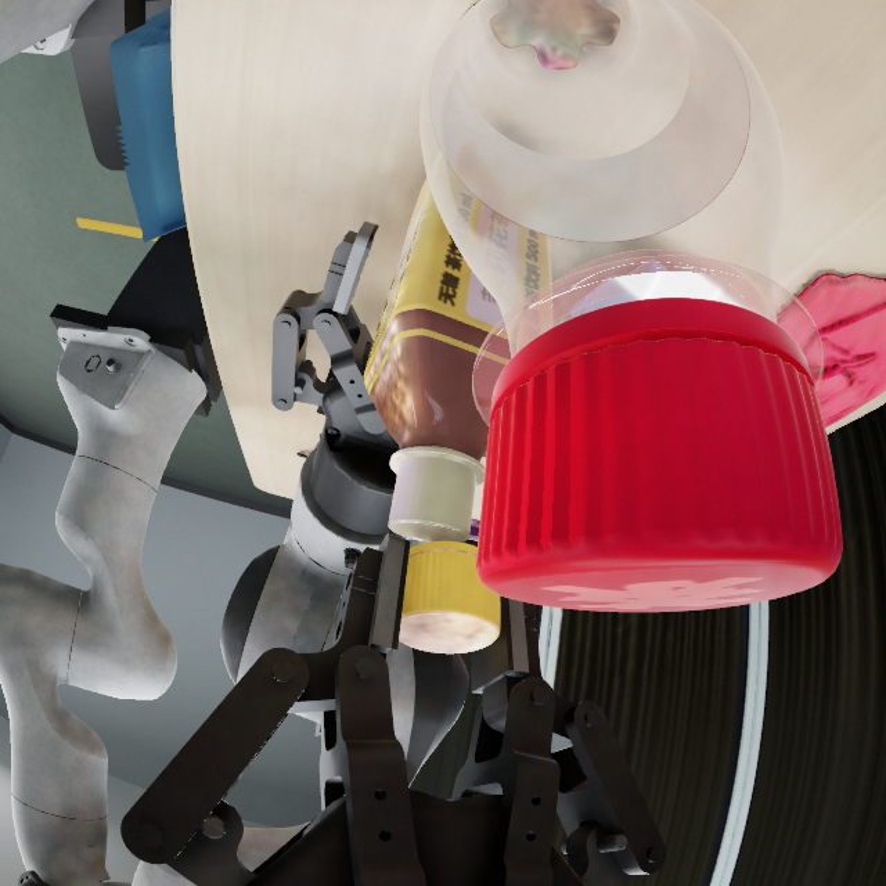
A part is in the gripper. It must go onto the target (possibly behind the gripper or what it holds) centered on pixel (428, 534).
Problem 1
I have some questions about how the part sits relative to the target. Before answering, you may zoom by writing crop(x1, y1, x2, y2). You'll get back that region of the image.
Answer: crop(330, 430, 540, 640)
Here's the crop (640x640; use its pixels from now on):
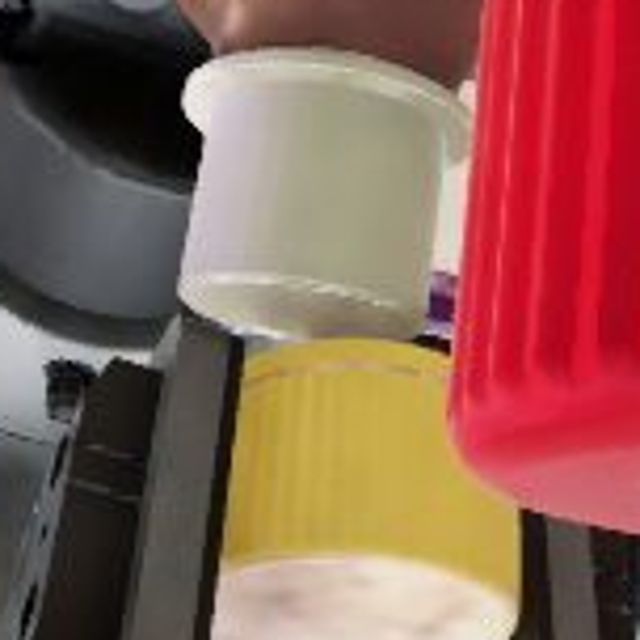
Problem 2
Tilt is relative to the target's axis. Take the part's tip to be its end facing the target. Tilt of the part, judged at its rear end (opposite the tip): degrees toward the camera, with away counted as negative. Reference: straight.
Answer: 23°
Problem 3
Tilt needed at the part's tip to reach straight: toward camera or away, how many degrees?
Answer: Toward, 23°
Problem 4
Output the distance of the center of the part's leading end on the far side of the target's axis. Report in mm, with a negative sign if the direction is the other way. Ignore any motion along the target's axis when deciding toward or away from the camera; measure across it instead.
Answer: 2
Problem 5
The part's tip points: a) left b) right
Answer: a
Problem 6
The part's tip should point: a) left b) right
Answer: b
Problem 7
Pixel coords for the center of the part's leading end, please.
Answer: (359, 428)
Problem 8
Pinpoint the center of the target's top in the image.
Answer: (300, 317)
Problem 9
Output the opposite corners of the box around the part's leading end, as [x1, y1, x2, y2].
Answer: [203, 336, 517, 503]
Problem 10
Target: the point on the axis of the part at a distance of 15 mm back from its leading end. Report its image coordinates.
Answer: (352, 559)
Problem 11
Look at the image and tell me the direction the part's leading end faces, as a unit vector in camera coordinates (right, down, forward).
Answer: [0.05, -0.66, 0.75]
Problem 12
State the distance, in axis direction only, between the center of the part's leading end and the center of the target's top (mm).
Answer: 10
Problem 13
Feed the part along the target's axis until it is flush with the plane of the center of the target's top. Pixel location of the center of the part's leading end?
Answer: (372, 333)
